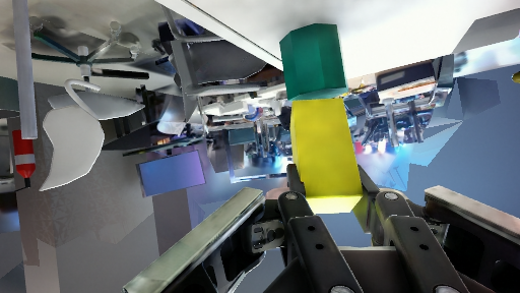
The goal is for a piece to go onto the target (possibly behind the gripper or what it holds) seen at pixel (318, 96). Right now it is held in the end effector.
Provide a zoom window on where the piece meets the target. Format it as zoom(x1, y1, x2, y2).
zoom(230, 50, 410, 230)
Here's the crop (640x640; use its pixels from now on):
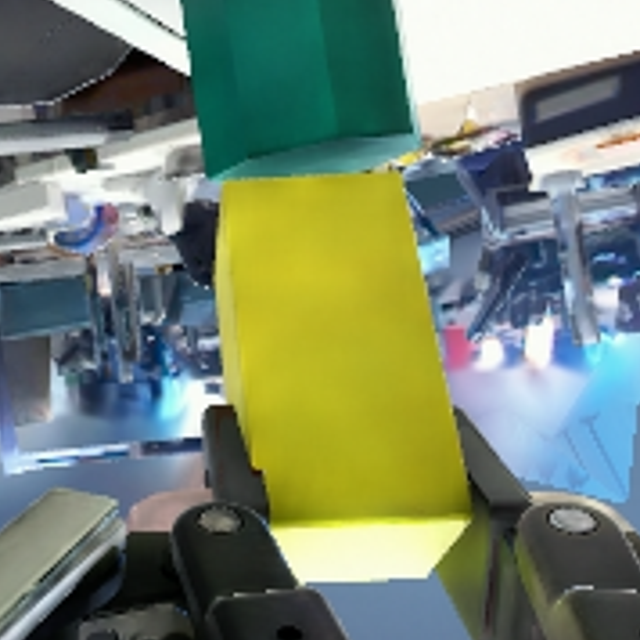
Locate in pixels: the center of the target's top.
[315, 165]
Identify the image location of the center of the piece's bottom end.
[300, 225]
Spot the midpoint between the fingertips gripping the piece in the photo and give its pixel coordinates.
[325, 461]
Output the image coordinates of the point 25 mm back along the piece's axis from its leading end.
[319, 349]
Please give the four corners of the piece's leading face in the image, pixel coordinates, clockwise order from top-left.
[221, 178], [402, 168], [369, 267], [213, 275]
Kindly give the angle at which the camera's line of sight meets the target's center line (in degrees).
79.9°
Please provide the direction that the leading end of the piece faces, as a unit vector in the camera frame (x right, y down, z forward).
[-0.03, -0.88, 0.48]
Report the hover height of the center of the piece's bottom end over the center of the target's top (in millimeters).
11.2 mm
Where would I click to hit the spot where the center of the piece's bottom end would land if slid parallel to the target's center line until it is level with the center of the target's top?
[291, 163]
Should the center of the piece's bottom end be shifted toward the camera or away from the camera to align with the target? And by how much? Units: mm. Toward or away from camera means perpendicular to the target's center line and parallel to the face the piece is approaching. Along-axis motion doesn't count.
Hard to tell from this view: somewhere between 1.0 mm toward and 15.0 mm away. A closer look or another angle would help.
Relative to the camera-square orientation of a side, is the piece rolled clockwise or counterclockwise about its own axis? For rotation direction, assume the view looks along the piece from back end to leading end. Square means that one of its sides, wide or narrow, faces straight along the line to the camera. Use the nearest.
Clockwise
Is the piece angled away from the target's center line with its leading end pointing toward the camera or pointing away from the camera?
Away
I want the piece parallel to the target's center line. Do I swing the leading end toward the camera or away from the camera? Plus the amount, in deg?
Toward, 27.3°
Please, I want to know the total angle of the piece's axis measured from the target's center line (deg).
27.3°
